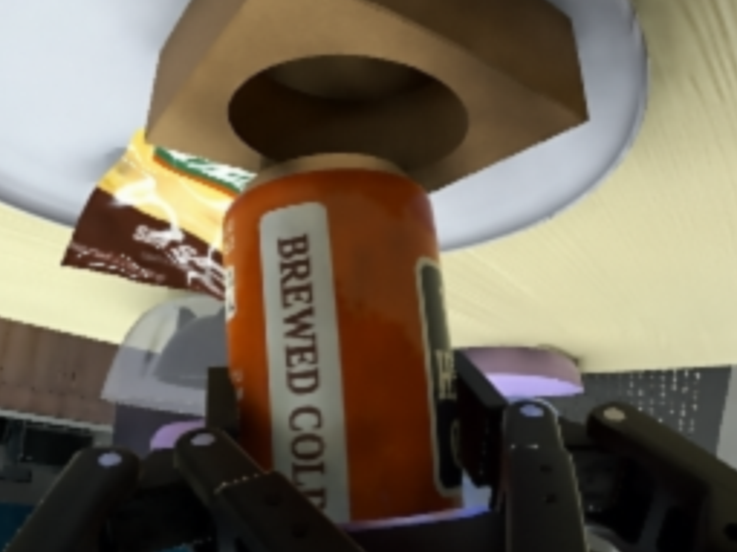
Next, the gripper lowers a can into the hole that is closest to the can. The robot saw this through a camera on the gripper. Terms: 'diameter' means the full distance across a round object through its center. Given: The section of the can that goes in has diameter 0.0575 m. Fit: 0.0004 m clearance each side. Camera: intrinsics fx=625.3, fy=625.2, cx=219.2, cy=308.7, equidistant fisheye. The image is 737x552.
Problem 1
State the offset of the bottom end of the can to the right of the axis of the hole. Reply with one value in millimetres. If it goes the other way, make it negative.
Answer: -5
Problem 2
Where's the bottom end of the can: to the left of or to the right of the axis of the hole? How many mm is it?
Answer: 5 mm left
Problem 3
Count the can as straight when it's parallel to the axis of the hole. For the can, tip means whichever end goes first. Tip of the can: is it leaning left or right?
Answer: Left.
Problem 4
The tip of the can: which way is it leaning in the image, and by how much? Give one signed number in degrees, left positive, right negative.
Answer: 9°
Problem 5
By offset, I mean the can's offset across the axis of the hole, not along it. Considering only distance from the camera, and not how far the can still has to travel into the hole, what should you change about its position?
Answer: Move it closer to the camera
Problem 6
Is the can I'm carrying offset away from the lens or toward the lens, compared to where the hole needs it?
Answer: It's offset away from the lens.
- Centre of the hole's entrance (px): (348, 125)
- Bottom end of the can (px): (324, 189)
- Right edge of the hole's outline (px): (466, 135)
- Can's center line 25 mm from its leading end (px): (333, 276)
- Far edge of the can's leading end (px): (323, 220)
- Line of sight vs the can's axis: 66 degrees
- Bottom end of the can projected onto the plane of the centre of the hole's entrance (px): (325, 171)
